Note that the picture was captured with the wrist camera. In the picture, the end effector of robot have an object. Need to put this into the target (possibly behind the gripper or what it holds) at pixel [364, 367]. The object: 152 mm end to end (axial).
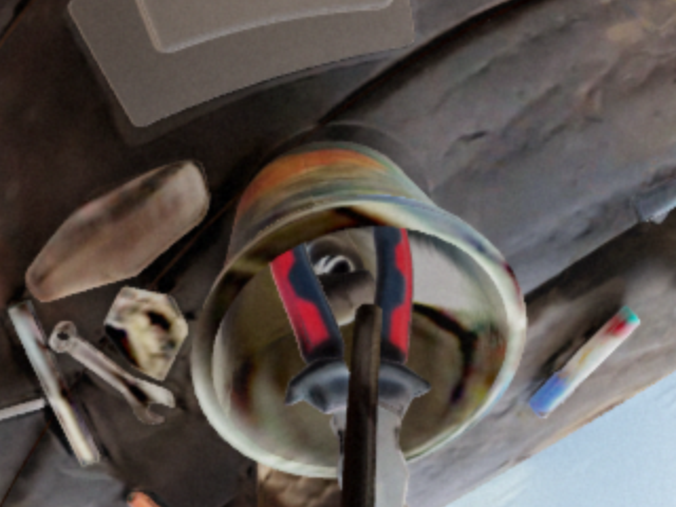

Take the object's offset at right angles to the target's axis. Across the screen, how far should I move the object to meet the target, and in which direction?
6.0 mm to the left
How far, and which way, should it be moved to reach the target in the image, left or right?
6.0 mm left
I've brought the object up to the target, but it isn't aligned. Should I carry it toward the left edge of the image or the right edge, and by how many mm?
The left edge, 6.0 mm
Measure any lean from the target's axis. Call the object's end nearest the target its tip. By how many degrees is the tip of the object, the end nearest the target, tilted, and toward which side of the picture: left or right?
14° to the right
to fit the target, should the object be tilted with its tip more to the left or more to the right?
left
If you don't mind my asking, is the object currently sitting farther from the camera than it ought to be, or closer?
closer
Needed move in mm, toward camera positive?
-22.1 mm
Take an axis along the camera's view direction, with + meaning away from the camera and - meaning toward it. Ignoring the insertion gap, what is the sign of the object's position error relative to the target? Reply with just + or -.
-
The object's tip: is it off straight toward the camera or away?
Toward, by 10°.
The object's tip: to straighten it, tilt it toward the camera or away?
Away, by 10°.
